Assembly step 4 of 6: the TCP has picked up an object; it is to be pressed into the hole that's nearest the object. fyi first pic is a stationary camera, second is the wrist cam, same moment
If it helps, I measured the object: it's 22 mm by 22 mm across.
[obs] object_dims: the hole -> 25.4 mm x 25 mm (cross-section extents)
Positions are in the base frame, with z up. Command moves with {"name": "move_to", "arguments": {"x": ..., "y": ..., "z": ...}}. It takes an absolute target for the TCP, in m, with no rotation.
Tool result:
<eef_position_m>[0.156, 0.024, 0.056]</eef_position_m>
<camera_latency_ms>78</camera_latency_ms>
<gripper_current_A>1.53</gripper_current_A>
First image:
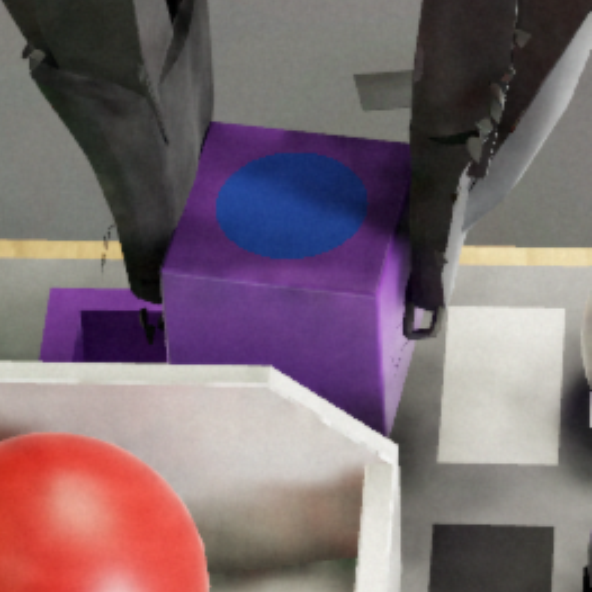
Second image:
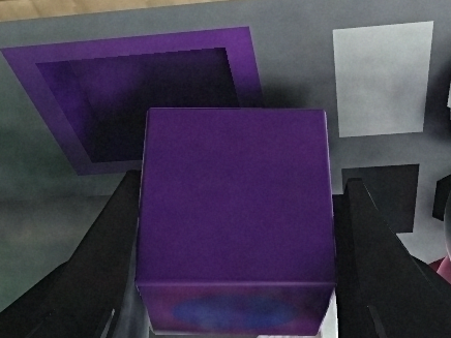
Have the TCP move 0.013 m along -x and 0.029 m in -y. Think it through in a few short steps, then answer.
Now at [0.156, 0.024, 0.056]
Move by [-0.013, -0.029, 0.000]
x: 0.156 - 0.013 = 0.143
y: 0.024 - 0.029 = -0.005
z: 0.056 + 0.000 = 0.056
Final answer: {"name": "move_to", "arguments": {"x": 0.143, "y": -0.005, "z": 0.056}}
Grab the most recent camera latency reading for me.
78 ms
